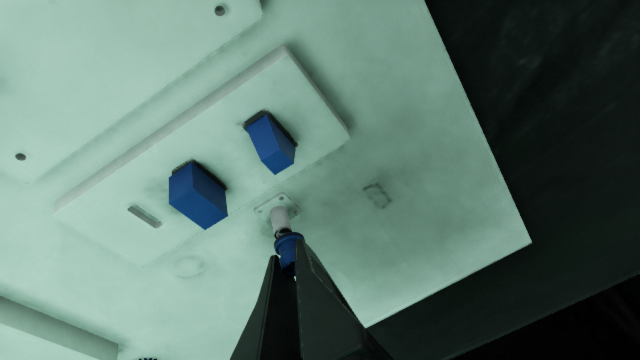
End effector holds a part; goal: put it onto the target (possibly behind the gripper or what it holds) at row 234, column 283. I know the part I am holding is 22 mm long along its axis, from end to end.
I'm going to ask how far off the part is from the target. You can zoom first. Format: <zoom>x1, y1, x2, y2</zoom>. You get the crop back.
<zoom>240, 190, 340, 290</zoom>
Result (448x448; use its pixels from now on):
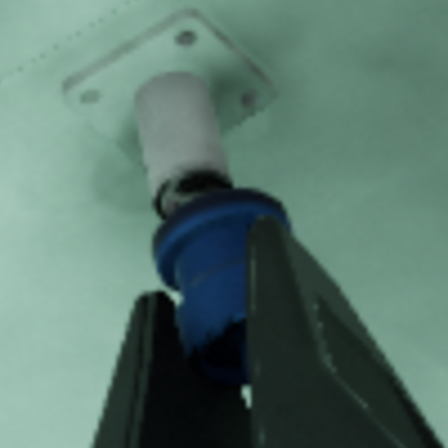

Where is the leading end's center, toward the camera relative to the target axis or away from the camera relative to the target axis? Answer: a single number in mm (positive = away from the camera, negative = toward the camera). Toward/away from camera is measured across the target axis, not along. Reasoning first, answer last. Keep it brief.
Leading end at x=218, y=230, target at x=194, y=201
Gap along the axis ≈ 3.2 mm
Pushed straight on, it lands at x=213, y=207
Its miss has a component of 10.1 px away from the camera
Scale that way ≈ 6.32 px/mm
Offset = 10.1 / 6.32 = 1.6 mm
Answer: 1.6

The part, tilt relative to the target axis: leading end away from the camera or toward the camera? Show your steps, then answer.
If it were straight, the part would be seen about 51° from end-on
It's seen about 55° from end-on
Its tail end leans 55 - 51 = 4° away from the camera, so its leading end points toward the camera
Answer: Toward

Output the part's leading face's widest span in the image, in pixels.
142 px

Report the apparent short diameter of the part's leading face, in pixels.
82 px

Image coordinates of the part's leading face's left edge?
x=150, y=250

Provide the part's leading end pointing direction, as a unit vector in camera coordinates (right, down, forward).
[-0.28, -0.70, 0.66]
